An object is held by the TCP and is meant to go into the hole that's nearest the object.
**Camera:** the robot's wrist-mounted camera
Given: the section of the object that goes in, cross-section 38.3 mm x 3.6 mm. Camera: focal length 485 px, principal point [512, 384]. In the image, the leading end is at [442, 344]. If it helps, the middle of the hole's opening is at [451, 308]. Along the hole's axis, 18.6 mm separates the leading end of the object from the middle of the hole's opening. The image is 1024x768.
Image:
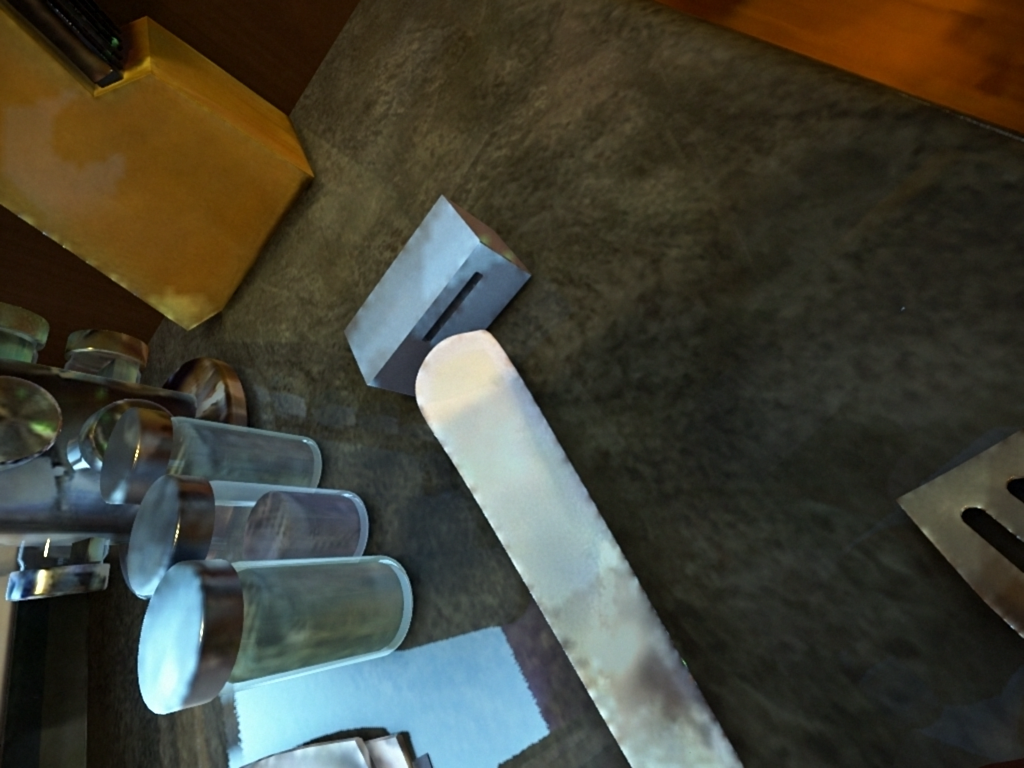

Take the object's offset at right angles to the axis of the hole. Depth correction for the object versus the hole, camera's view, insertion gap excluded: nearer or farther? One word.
farther
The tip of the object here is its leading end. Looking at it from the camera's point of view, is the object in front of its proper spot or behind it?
front
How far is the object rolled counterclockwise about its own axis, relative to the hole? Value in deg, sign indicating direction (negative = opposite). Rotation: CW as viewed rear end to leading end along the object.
-21
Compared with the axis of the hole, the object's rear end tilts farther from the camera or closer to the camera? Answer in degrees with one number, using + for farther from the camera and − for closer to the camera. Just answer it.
-1
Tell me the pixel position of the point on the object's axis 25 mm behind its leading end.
[467, 386]
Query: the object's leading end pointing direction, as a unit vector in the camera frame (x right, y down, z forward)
[-0.46, -0.68, 0.58]
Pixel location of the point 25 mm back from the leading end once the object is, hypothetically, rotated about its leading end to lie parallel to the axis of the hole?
[467, 387]
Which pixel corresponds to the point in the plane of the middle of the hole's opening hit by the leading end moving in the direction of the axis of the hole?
[425, 315]
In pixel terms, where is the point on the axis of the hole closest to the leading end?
[469, 335]
